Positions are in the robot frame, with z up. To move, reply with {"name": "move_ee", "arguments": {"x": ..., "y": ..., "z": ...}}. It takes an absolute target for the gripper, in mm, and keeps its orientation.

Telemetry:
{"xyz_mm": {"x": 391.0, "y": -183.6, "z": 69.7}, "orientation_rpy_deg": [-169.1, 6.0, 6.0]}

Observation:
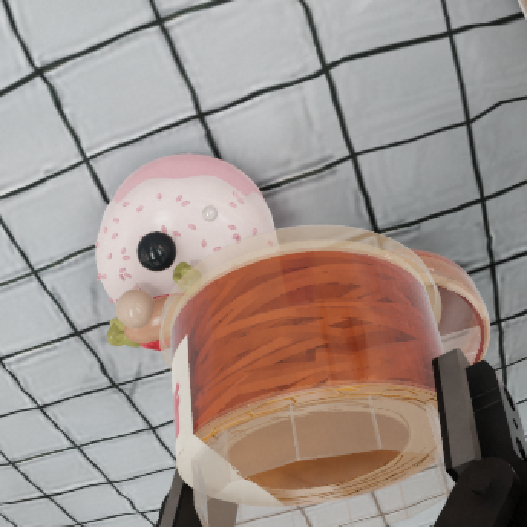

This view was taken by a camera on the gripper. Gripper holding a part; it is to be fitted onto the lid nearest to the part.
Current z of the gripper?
69.7

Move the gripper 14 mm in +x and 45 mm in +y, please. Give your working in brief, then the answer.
Now at {"x": 391.0, "y": -183.6, "z": 69.7}
Move by {"x": 14.0, "y": 45.0, "z": 0.0}
x: 391.0 + 14.0 = 405.0
y: -183.6 + 45.0 = -138.6
z: 69.7 + 0.0 = 69.7
Answer: {"name": "move_ee", "arguments": {"x": 405.0, "y": -138.6, "z": 69.7}}
